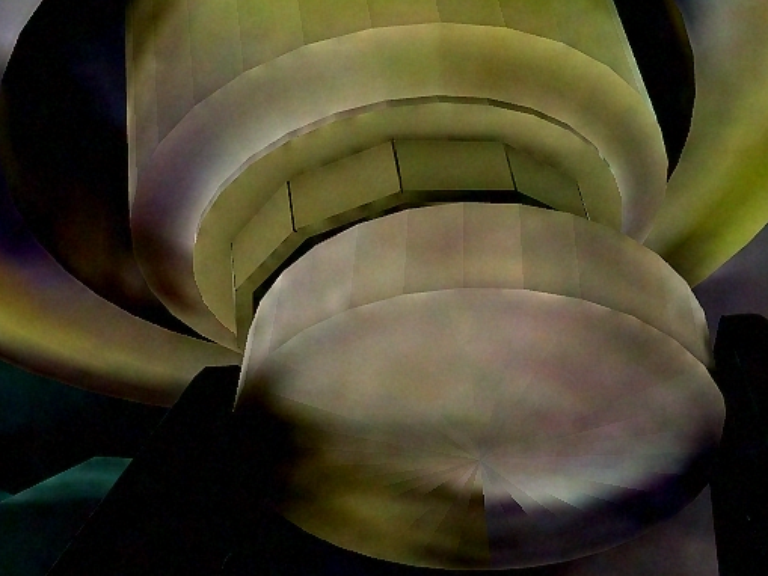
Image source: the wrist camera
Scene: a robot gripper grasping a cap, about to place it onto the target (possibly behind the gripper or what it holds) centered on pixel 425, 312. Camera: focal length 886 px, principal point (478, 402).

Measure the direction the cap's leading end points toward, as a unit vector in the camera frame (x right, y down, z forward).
[-0.01, -0.80, 0.61]
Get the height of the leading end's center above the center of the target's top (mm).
8 mm
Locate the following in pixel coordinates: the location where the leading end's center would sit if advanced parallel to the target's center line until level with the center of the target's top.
(462, 305)
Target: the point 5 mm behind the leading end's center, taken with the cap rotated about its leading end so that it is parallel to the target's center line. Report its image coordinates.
(490, 431)
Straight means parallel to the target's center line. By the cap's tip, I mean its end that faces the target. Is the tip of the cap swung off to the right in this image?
Yes.
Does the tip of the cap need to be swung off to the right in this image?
No.
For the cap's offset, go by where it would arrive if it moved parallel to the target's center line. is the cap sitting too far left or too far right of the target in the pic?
too far right
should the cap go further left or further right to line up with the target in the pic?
further left
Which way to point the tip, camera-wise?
Toward the camera.
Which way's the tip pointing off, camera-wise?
Away from the camera.
